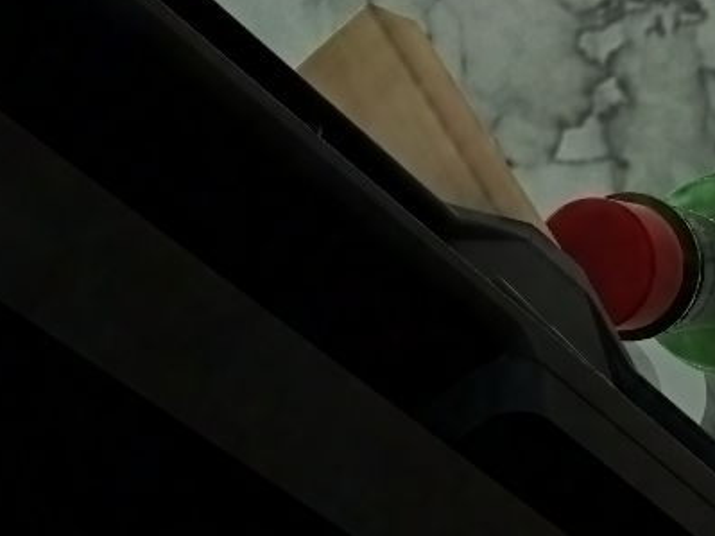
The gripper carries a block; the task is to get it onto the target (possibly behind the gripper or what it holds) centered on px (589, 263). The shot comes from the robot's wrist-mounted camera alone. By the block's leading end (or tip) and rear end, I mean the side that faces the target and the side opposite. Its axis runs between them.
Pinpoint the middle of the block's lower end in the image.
(477, 260)

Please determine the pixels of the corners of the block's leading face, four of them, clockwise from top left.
(307, 116), (417, 19), (678, 430), (541, 519)

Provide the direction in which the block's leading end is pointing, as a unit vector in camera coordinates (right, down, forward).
[0.45, 0.05, 0.89]

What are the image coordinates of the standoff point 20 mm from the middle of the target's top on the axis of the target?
(540, 260)

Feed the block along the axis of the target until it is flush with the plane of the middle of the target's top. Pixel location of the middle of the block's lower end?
(547, 264)

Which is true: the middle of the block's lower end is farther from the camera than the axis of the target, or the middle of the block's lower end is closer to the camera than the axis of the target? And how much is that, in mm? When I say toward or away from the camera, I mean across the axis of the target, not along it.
farther, 7.8 mm

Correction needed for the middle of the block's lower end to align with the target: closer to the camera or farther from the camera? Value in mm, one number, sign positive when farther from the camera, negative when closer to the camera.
-7.8

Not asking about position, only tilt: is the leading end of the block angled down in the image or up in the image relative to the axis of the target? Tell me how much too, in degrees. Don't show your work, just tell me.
0°
